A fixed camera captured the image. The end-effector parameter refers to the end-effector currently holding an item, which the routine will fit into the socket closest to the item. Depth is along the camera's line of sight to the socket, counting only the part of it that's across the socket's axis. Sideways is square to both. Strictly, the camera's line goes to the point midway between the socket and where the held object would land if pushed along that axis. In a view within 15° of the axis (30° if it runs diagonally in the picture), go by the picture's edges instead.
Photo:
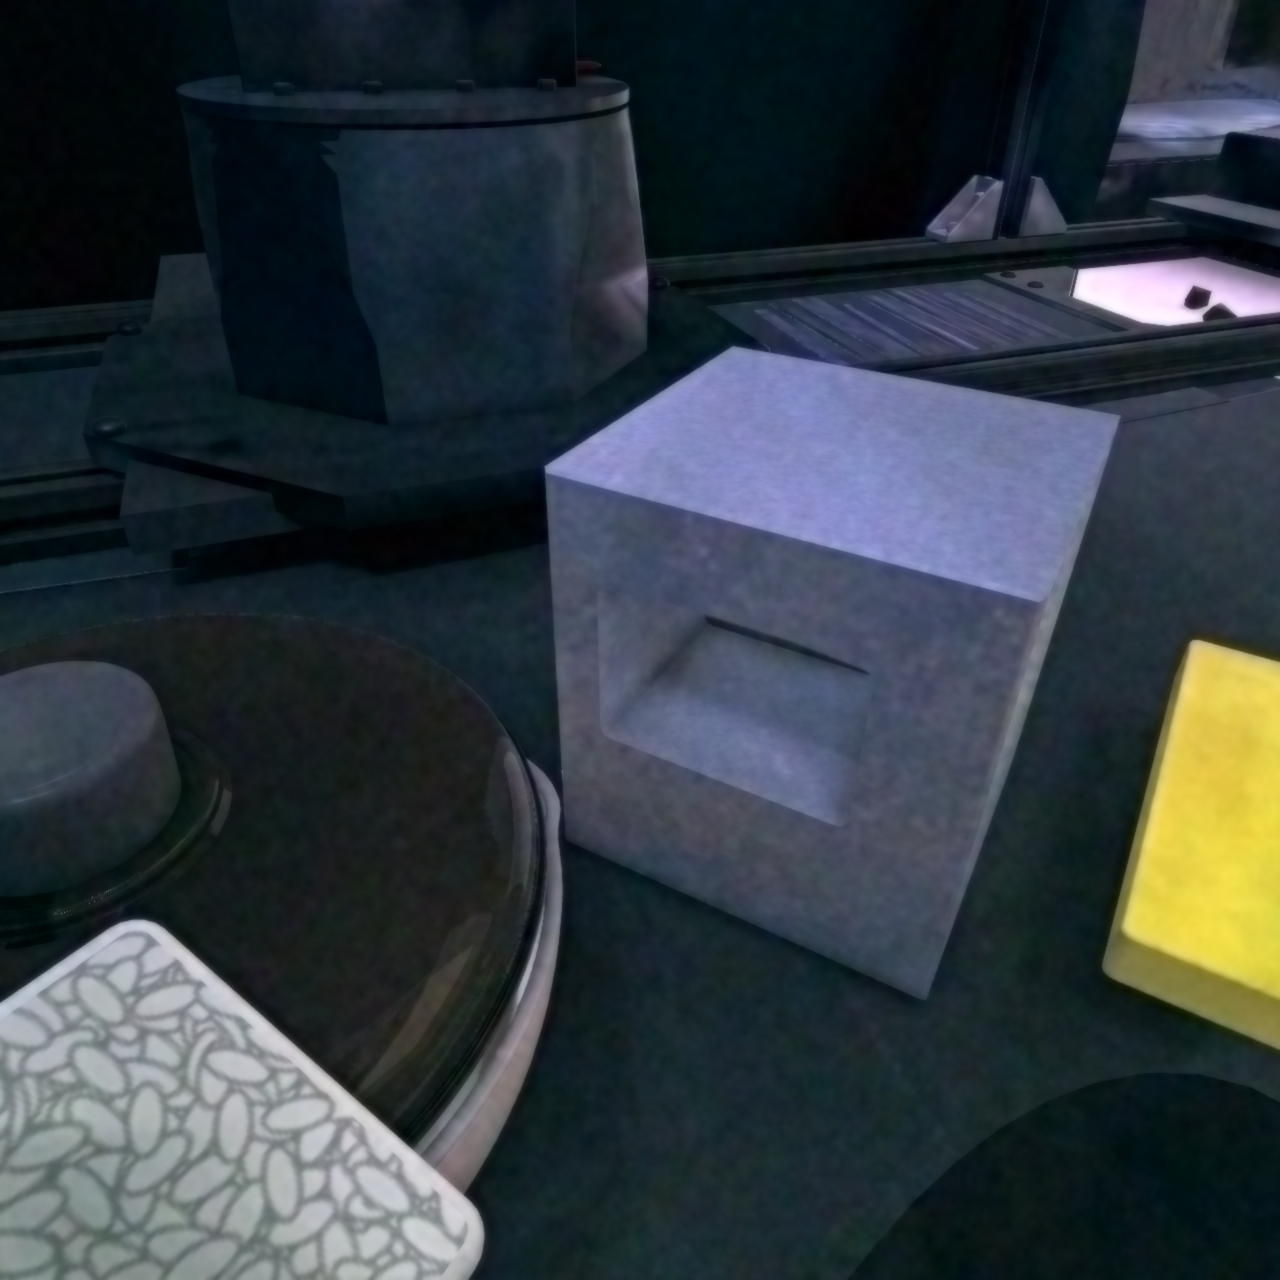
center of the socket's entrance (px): (721, 705)
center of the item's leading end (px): (287, 1119)
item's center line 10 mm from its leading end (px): (182, 1230)
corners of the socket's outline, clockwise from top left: (596, 580), (877, 667), (846, 830), (600, 734)
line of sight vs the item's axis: 68°
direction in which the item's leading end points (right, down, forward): [0.44, -0.38, 0.81]
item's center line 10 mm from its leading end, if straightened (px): (181, 1237)
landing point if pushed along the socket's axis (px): (710, 643)

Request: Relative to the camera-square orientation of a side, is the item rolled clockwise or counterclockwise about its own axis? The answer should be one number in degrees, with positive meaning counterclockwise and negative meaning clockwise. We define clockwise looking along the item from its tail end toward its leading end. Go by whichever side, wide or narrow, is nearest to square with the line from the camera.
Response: 10

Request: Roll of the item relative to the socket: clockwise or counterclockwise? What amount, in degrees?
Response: 21° clockwise

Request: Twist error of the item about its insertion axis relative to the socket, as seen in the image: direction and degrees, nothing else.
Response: clockwise 21°

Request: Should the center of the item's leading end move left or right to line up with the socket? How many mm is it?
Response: 7 mm right

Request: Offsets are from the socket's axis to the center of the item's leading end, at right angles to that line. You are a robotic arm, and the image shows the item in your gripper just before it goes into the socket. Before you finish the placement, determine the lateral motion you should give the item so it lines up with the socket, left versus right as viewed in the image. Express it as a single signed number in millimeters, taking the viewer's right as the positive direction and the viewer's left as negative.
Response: +7 mm

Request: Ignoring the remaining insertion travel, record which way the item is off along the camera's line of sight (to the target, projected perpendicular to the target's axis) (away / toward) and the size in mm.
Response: Toward, 8 mm

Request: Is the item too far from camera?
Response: No

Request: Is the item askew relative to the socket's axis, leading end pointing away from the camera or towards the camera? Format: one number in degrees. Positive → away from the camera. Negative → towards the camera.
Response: 9

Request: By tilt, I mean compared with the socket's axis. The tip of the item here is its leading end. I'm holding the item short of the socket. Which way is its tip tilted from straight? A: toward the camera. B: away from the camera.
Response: B
